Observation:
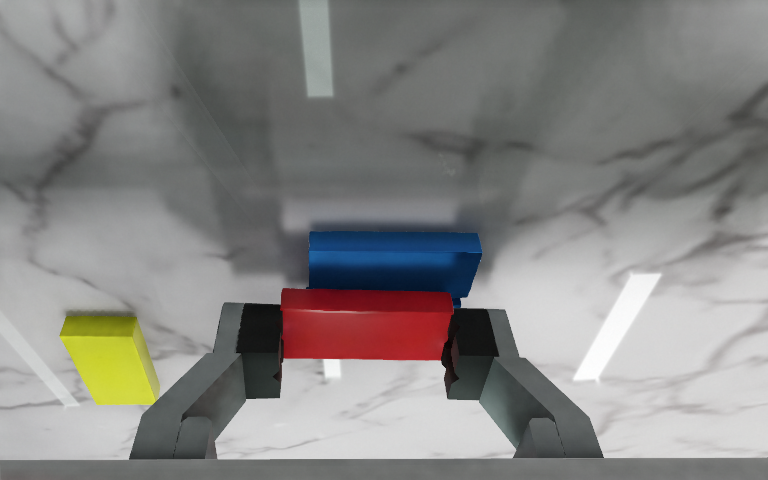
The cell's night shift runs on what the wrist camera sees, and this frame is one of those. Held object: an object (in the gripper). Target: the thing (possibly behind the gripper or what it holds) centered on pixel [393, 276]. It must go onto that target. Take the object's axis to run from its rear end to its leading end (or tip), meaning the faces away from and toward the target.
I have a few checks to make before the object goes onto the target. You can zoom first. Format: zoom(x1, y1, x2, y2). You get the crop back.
zoom(170, 60, 590, 480)
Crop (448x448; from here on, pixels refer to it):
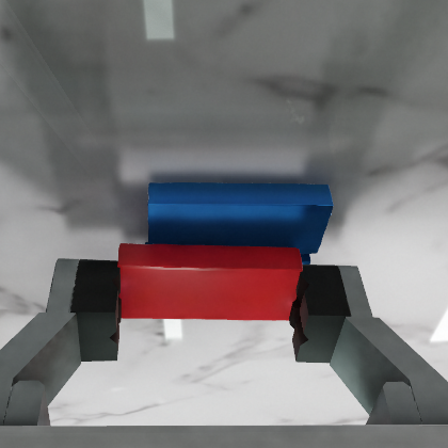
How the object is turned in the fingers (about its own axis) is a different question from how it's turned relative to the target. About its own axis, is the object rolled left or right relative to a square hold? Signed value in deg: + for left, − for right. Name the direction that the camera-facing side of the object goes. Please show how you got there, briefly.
Across its leading end, its midline runs from (119,270) to (293,274)
Square in the fingers, that would run from (119,270) to (293,274)
So it's rolled about 0°
=> 0
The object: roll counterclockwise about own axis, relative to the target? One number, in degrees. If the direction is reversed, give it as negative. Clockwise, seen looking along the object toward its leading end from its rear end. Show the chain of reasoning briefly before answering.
Across its leading end, its midline runs from (119,270) to (293,274)
Matched to the target, that would run from (119,271) to (293,273)
So it's rolled about 1° clockwise
=> -1
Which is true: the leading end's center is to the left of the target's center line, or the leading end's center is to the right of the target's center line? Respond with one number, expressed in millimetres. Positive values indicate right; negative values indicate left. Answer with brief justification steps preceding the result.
Leading end at (207,272), target at (238,231)
Gap along the axis ≈ 4.7 mm
Pushed straight on, it lands at (207,256)
Its miss has a component of 33.1 px left
Scale that way ≈ 4.06 px/mm
Offset = 33.1 / 4.06 = 8.2 mm
=> -8.2
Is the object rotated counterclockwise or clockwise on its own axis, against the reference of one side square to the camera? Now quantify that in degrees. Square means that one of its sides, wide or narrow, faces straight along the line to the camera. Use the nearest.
clockwise, 6 degrees
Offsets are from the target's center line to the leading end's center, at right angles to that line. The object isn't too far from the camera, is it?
Yes, it is.
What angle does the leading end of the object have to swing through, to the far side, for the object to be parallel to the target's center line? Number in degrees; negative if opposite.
-9
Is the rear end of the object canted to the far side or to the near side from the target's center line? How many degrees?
near side, 9 degrees
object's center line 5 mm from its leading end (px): (208,287)
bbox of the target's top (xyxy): [146, 204, 335, 255]
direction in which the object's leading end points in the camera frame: [-0.05, -0.65, 0.76]
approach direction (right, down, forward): [-0.07, -0.76, 0.65]
